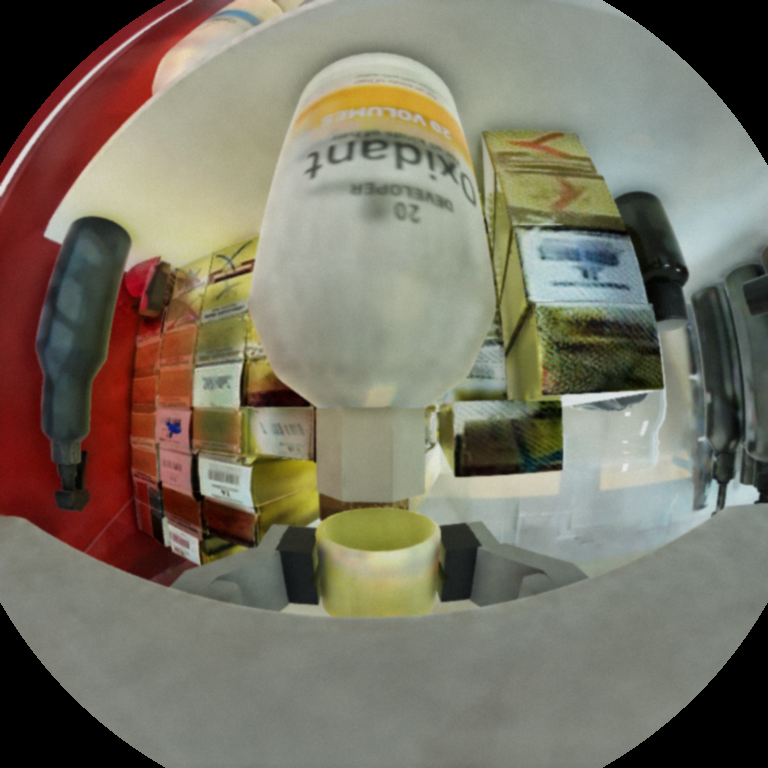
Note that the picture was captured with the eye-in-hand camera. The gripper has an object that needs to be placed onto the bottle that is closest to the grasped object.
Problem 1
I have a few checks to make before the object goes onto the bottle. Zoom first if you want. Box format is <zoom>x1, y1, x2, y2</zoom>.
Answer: <zoom>260, 440, 450, 630</zoom>
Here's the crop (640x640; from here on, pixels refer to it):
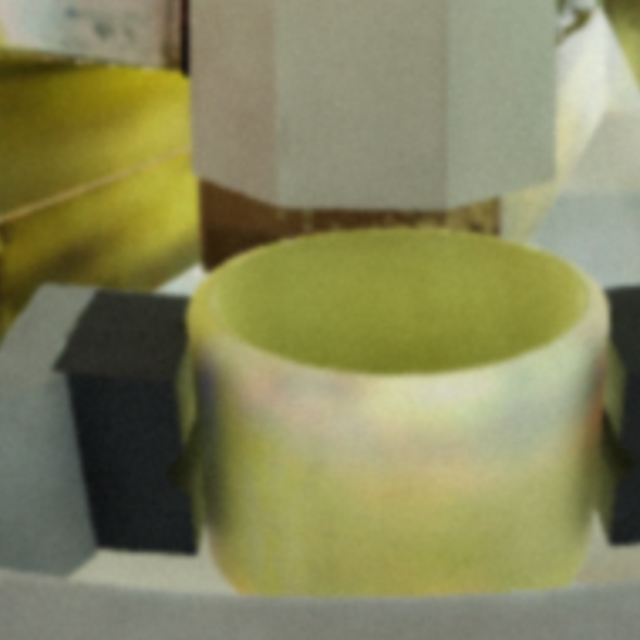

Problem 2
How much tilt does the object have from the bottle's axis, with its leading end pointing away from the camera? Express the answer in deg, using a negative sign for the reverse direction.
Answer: -3

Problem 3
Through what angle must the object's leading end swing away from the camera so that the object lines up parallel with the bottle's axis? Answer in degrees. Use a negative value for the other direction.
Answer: 3
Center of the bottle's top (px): (377, 164)
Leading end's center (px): (398, 291)
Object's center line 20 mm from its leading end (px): (399, 491)
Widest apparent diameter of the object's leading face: 423 px
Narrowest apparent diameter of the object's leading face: 163 px
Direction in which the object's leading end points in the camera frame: [0.00, -1.00, 0.07]

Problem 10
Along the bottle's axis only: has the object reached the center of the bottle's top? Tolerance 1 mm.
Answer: No
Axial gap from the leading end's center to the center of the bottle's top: 11.1 mm
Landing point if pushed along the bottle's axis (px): (397, 159)
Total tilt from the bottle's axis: 3°
